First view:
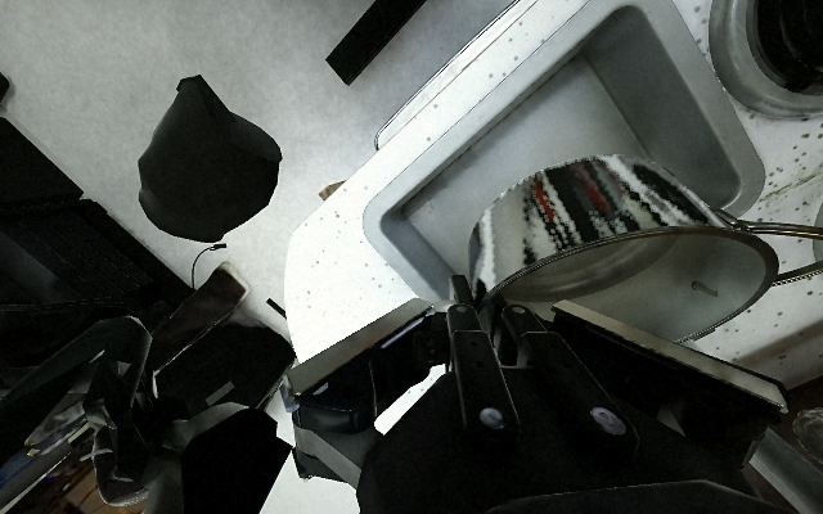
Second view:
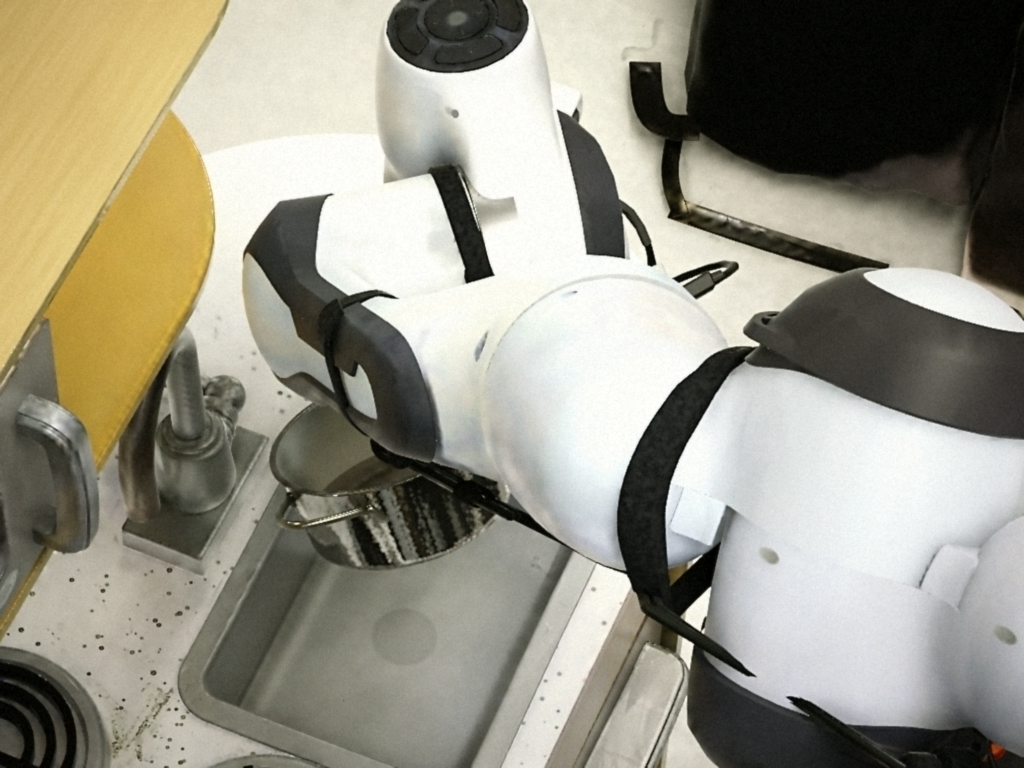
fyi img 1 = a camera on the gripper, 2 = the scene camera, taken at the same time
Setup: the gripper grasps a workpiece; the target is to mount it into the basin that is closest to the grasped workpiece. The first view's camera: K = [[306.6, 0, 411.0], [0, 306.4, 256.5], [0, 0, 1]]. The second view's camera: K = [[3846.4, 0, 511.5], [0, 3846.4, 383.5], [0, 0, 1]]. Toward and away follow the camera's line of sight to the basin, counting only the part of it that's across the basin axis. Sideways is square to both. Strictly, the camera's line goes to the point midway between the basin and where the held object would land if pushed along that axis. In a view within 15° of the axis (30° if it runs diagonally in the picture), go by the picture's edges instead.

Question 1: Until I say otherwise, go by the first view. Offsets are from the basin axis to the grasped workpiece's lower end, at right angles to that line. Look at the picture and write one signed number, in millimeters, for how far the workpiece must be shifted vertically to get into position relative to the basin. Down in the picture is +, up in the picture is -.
-8.2 mm

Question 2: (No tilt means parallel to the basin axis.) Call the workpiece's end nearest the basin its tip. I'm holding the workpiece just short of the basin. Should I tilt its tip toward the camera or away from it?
Away from the camera.

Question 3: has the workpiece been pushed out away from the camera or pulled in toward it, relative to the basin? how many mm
pulled in toward the camera, 3.7 mm

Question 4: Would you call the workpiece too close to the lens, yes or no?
Yes

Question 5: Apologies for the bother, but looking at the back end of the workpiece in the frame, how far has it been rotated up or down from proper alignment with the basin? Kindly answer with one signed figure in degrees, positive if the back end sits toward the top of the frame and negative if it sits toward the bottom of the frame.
-24°

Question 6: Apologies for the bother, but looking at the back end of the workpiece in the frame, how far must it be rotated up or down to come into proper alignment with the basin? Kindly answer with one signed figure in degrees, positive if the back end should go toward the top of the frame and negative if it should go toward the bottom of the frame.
+24°

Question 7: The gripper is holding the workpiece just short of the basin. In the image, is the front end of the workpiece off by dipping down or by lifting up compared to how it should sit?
up
